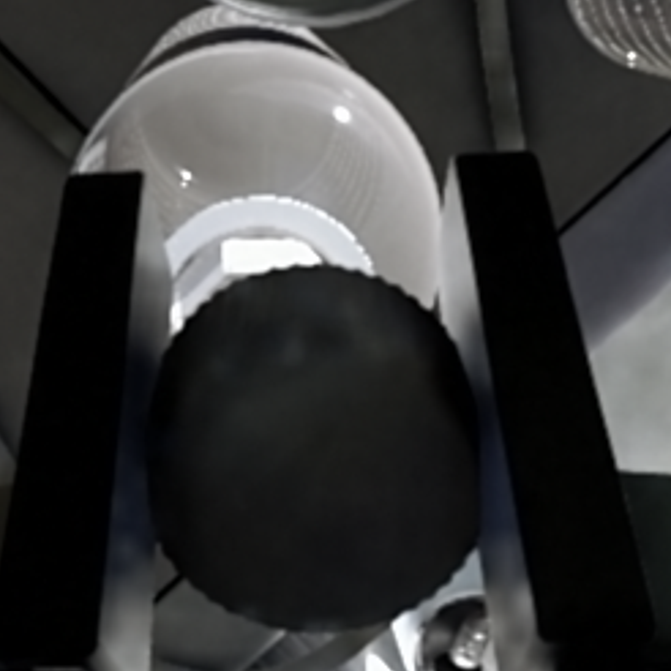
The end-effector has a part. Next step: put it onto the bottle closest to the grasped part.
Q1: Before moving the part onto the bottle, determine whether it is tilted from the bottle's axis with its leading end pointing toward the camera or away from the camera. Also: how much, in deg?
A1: 5° toward

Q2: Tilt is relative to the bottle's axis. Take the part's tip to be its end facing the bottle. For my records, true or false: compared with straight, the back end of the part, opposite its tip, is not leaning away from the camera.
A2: False

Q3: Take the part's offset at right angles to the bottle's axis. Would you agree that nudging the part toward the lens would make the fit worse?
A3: Yes

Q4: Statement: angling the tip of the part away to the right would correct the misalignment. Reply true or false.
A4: false

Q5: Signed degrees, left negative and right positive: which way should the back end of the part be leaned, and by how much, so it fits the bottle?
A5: +5°

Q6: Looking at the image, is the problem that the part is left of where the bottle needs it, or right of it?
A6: It's right of it.

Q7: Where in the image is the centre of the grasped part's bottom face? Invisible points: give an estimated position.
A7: [312, 410]

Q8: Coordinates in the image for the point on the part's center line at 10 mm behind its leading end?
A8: [315, 480]

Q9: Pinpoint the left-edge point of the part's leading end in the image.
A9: [153, 426]

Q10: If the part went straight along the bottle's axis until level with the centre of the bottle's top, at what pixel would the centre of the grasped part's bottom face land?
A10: [293, 316]

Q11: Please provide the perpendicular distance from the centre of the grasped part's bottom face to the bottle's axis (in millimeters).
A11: 6.0
